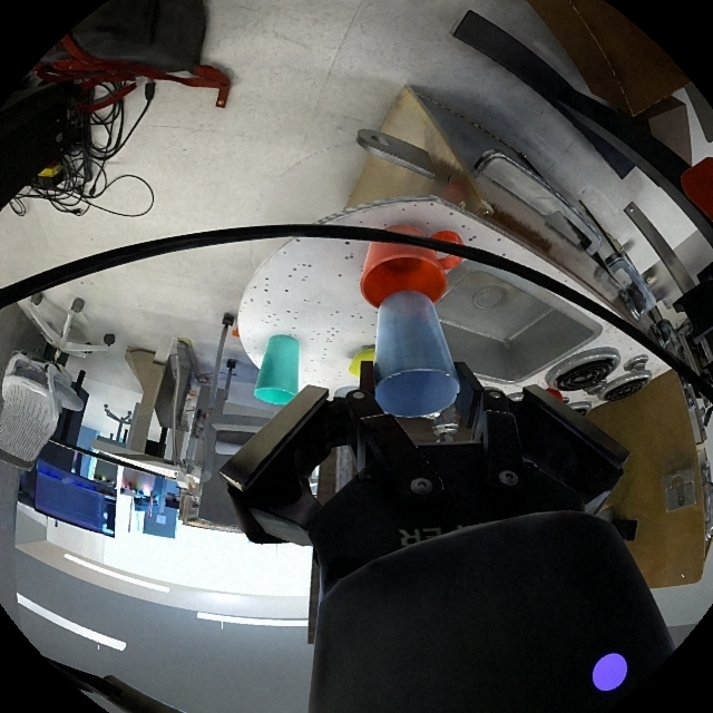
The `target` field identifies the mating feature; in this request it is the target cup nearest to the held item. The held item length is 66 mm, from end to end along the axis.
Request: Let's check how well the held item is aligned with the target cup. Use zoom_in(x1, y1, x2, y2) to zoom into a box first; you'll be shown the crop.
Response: zoom_in(250, 190, 520, 460)
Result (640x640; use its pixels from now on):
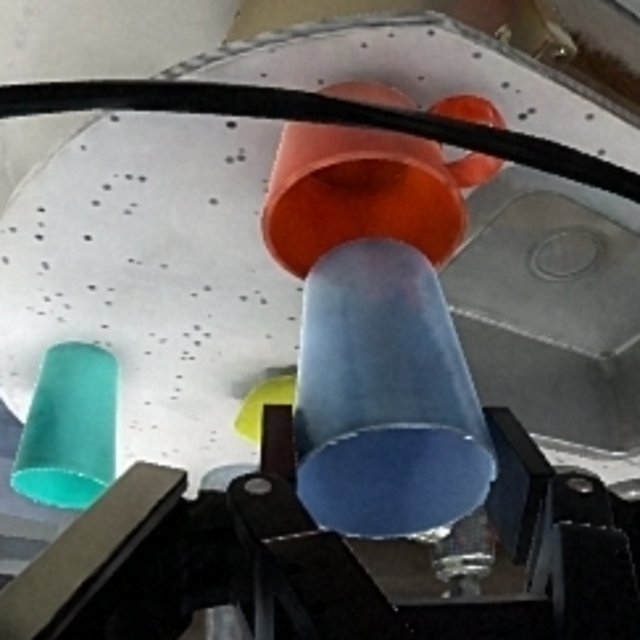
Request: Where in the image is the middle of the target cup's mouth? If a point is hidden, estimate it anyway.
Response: (365, 230)
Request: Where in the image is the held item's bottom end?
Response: (370, 287)
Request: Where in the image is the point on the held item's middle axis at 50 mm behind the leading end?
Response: (388, 432)
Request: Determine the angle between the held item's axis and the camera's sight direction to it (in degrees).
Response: 43°
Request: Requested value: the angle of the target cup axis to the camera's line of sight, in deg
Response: 48°
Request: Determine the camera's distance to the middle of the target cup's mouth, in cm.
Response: 20.1 cm
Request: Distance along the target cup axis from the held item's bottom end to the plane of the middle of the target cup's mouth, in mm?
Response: 12 mm
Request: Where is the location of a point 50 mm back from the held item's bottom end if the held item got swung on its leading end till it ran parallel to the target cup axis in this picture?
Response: (382, 450)
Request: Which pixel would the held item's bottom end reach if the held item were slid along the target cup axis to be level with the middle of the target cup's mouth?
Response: (368, 255)
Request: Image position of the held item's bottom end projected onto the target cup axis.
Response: (368, 263)
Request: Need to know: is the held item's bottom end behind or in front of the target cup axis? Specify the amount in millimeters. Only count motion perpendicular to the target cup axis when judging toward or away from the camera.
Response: Behind, 11 mm
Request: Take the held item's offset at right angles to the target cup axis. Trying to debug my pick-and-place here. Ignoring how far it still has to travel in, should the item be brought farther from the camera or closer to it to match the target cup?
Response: Closer
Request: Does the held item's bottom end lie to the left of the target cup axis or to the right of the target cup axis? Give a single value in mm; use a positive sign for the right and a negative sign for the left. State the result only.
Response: 0
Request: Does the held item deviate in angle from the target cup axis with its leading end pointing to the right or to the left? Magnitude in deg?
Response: Left, 2°
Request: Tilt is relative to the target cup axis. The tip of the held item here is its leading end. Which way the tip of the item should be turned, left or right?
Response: It should be turned to the right.
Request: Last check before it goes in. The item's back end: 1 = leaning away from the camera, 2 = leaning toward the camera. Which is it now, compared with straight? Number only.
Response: 2
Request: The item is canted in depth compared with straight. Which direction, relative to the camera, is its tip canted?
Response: Away from the camera
